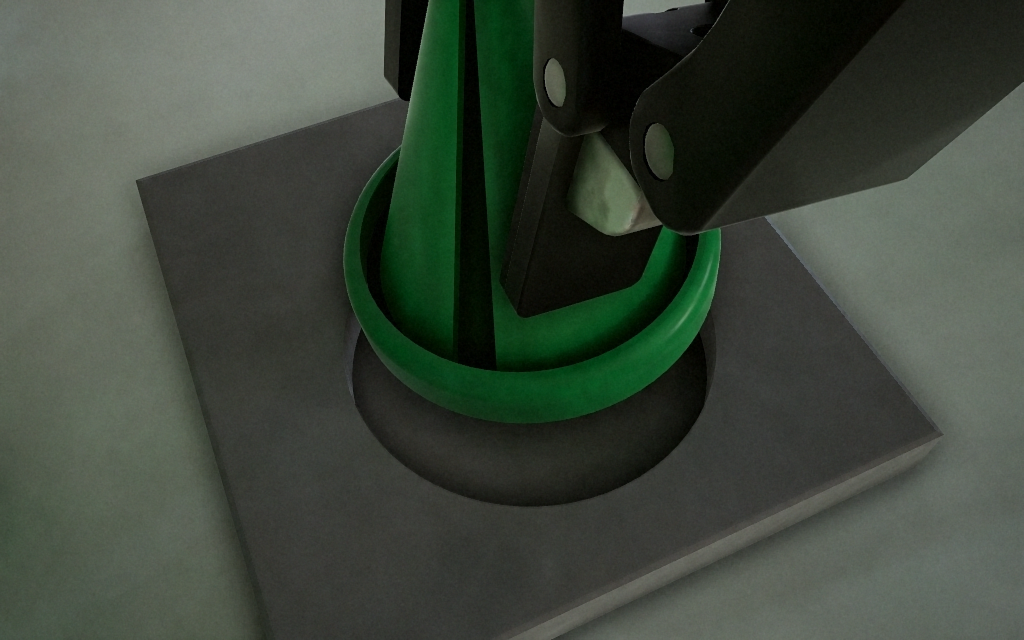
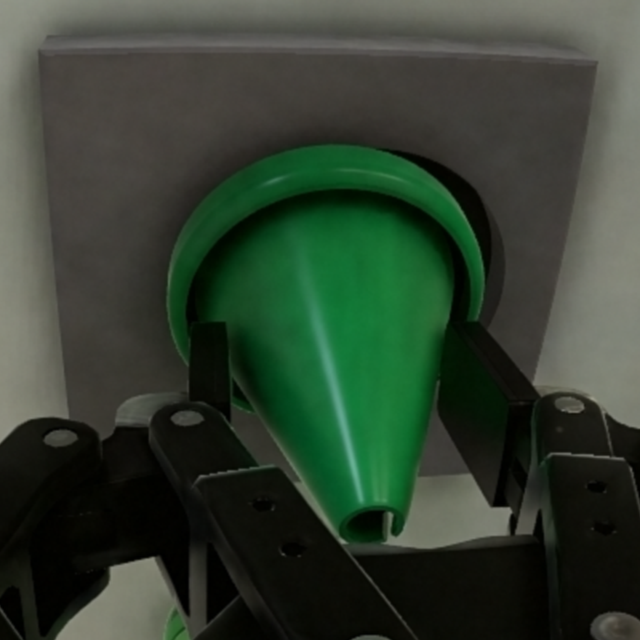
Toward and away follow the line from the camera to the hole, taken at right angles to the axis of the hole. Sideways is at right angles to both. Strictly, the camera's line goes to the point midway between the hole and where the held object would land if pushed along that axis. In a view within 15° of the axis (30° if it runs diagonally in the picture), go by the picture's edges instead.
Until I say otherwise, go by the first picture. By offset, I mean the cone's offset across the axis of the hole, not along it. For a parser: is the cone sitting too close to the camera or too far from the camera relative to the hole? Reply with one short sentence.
It is too far from the camera.

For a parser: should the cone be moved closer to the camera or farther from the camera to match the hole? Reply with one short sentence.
It should be moved closer to the camera.

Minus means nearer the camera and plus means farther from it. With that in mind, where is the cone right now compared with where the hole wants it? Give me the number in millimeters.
+12.1 mm

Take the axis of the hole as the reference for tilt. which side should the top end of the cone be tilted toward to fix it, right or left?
right

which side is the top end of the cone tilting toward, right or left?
left

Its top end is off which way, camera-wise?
Toward the camera.

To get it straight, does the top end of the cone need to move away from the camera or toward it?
Away

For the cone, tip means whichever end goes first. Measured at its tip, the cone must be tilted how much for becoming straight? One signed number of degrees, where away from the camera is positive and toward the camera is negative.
-2°
